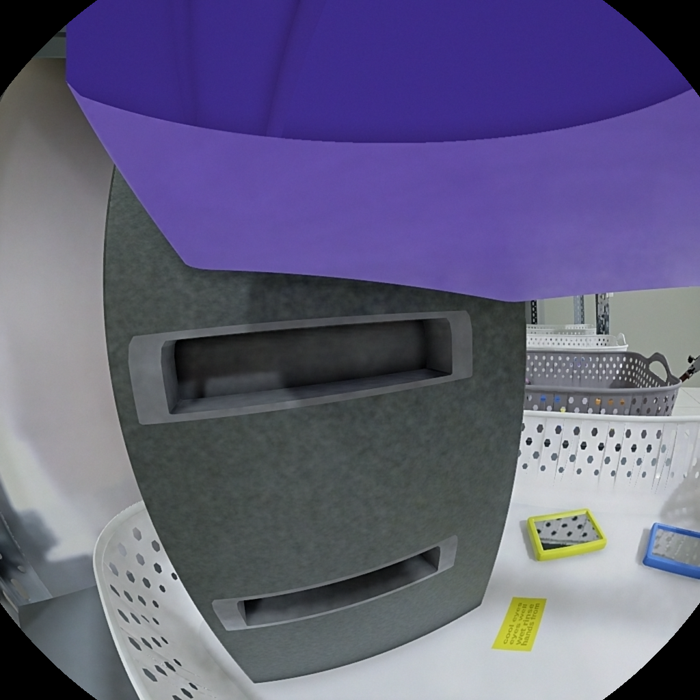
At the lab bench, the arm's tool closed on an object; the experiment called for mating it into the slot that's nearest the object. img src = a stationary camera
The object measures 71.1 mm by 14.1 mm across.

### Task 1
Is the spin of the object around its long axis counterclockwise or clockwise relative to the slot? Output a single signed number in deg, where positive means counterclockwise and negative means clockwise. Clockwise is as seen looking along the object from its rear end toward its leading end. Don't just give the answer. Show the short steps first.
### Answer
Across its leading end, its midline runs from [387, 283] to [387, 215]
Matched to the slot, that would run from [391, 283] to [384, 214]
So it's rolled about 7° clockwise
So: -7
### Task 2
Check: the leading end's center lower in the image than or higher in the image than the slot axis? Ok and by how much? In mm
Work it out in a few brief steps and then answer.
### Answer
Leading end at [387, 248], slot at [324, 361]
Gap along the axis ≈ 14.6 mm
Pushed straight in, it lands at [359, 261]
Its miss has a component of 95.4 px up in the image
Scale that way ≈ 4.36 px/mm
Offset = 95.4 / 4.36 = 21.9 mm
So: 21.9 mm higher
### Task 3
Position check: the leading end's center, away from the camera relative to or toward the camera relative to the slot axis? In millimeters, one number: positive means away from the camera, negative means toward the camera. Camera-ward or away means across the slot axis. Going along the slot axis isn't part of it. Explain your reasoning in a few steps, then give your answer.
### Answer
Leading end at [387, 248], slot at [324, 361]
Gap along the axis ≈ 14.6 mm
Pushed straight in, it lands at [359, 261]
Its miss has a component of 47.8 px away from the camera
Scale that way ≈ 4.14 px/mm
Offset = 47.8 / 4.14 = 11.5 mm
So: 11.5
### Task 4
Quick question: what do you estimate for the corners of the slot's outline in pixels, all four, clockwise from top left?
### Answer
[158, 341], [451, 317], [452, 374], [169, 414]
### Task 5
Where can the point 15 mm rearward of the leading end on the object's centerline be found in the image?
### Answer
[432, 222]
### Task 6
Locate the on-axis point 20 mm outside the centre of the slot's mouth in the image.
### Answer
[356, 376]
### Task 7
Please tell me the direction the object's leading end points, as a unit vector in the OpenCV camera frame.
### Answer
[-0.34, -0.03, 0.94]
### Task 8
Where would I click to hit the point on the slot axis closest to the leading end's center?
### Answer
[345, 371]
